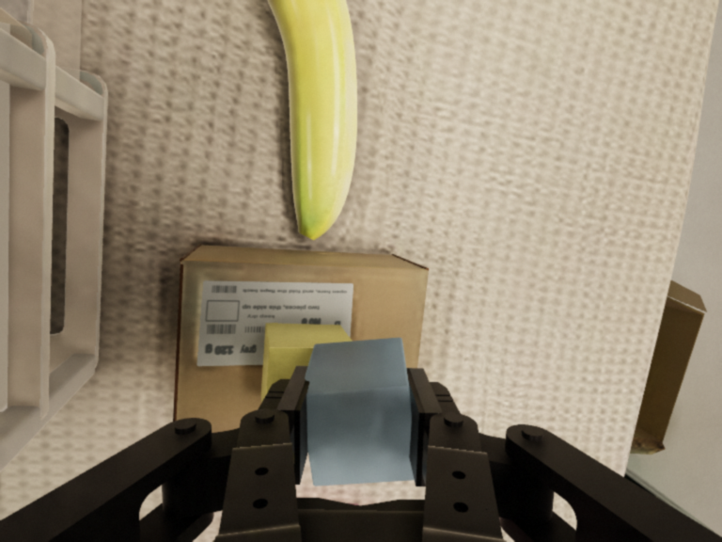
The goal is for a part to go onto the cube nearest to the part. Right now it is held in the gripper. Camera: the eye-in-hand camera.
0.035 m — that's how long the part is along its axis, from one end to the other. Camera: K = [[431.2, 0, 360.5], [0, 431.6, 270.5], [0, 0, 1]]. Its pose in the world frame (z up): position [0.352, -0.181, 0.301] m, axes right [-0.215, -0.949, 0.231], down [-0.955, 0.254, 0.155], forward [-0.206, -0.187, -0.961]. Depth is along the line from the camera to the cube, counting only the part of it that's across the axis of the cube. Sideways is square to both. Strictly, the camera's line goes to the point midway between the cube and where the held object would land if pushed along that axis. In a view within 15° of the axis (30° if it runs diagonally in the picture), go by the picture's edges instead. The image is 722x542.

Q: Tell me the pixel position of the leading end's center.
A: [362, 379]
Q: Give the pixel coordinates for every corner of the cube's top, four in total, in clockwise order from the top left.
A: [268, 346], [358, 347], [350, 430], [262, 433]
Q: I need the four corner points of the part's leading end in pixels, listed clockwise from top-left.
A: [314, 343], [401, 336], [408, 414], [324, 420]
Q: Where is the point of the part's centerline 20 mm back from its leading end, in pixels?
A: [360, 410]
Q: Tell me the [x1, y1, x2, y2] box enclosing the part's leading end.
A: [314, 336, 408, 420]
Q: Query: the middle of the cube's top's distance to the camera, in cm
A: 17.8 cm
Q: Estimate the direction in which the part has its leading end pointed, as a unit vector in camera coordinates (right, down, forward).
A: [0.03, -0.28, 0.96]
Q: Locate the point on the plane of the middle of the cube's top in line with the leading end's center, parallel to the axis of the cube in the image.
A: [358, 373]
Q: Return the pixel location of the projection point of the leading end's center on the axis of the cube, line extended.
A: [313, 397]
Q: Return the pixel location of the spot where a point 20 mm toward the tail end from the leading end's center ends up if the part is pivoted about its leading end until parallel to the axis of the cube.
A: [375, 402]
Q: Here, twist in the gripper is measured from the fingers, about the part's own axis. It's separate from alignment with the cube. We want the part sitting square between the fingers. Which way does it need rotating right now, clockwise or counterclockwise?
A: It needs rotating clockwise, by 7°.
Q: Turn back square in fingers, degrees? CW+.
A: +7°
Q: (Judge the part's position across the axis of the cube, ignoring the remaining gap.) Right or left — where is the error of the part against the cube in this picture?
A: Right
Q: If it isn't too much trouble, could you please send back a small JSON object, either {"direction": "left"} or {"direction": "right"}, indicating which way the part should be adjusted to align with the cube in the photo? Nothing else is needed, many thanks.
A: {"direction": "left"}
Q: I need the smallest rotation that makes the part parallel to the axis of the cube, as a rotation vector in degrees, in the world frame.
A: [16, 4, 0]
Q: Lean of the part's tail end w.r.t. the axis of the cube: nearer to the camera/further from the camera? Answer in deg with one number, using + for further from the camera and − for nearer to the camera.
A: +1
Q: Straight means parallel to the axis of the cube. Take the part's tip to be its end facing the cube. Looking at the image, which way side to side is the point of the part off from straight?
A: Right
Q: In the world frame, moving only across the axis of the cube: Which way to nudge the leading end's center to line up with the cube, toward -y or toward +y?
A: +y
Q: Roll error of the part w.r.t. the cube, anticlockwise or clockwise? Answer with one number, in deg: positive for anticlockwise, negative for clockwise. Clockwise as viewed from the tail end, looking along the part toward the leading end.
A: +12
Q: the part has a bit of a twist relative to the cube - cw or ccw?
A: ccw
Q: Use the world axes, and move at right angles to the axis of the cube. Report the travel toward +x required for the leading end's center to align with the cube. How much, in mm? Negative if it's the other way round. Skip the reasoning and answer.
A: -1
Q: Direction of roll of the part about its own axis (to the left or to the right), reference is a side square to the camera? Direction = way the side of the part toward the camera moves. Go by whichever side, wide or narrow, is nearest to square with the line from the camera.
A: left
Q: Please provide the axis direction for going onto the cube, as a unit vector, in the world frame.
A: [0.00, 0.00, -1.00]
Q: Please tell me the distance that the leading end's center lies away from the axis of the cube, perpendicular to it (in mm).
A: 20 mm
